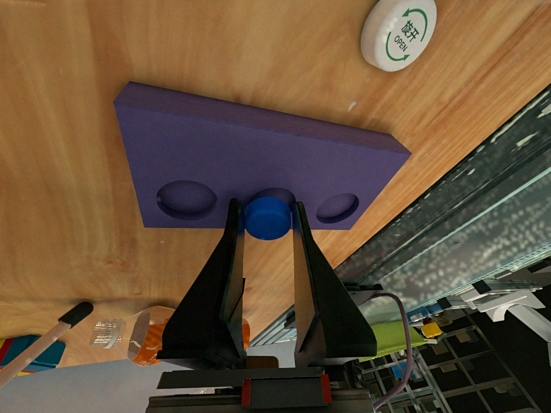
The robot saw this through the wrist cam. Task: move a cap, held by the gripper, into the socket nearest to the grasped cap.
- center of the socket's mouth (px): (271, 206)
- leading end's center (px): (267, 213)
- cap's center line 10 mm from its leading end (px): (267, 224)
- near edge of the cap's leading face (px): (264, 197)
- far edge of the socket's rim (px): (275, 221)
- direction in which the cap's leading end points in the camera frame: [-0.03, -0.69, 0.73]
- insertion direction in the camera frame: [-0.19, -0.72, 0.66]
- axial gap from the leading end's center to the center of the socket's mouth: 9.6 mm
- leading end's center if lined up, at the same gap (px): (274, 216)
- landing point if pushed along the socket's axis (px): (265, 203)

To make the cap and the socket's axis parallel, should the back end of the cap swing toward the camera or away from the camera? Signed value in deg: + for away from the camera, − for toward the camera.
5

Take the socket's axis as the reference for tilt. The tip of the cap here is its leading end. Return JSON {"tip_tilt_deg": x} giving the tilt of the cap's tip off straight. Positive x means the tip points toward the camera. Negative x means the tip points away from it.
{"tip_tilt_deg": -5}

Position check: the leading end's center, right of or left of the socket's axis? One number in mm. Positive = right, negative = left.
-3.8

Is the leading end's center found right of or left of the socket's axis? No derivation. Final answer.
left

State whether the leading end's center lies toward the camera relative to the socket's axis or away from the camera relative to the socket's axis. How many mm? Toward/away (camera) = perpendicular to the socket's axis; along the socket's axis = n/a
toward, 4.2 mm
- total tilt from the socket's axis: 10°
